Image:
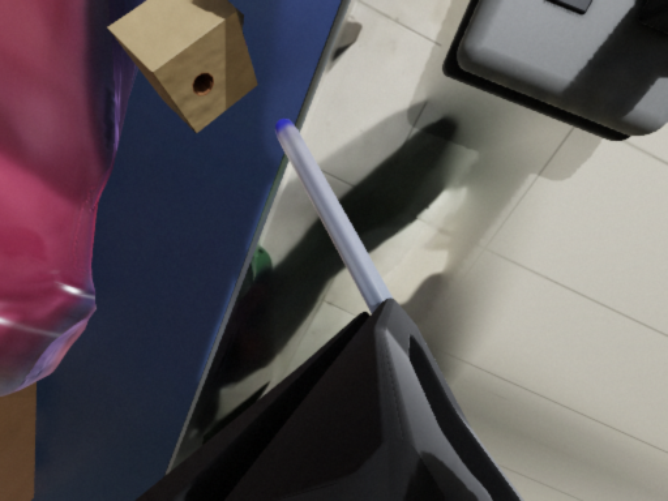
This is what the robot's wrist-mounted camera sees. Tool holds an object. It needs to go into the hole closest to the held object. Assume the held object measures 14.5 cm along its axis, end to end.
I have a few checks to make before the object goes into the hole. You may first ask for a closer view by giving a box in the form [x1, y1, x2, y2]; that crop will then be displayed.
[150, 0, 360, 210]
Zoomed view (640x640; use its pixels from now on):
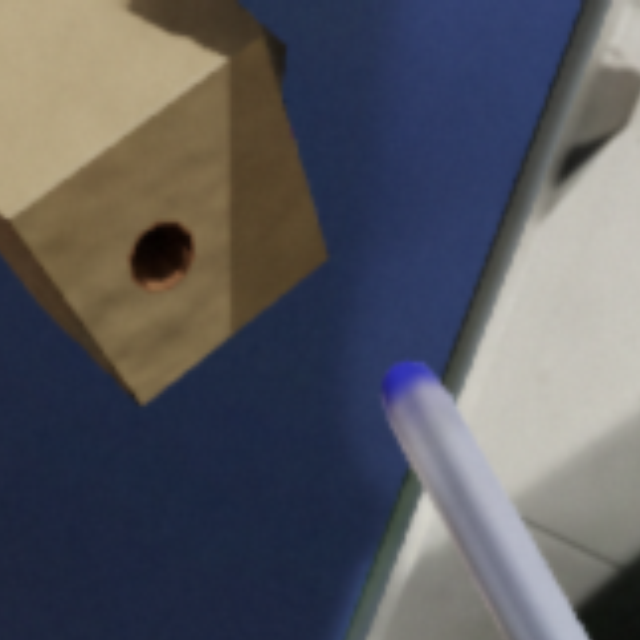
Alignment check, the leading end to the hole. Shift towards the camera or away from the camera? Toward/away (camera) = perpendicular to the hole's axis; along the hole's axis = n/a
towards
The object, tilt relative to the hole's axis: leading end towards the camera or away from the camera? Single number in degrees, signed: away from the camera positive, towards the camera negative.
+11
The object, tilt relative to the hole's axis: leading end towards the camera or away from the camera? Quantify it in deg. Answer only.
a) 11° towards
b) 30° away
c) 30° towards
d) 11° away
d
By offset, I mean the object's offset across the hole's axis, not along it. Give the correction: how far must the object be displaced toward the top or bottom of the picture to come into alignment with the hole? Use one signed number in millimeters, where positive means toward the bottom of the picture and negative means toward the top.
+11 mm
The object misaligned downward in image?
No
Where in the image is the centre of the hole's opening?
[162, 257]
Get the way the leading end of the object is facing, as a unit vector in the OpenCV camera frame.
[-0.46, -0.85, 0.25]
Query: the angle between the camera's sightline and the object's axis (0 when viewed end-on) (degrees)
51°
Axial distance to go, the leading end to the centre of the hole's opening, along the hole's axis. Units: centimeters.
3.5 cm
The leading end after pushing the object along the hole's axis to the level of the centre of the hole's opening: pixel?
[227, 209]
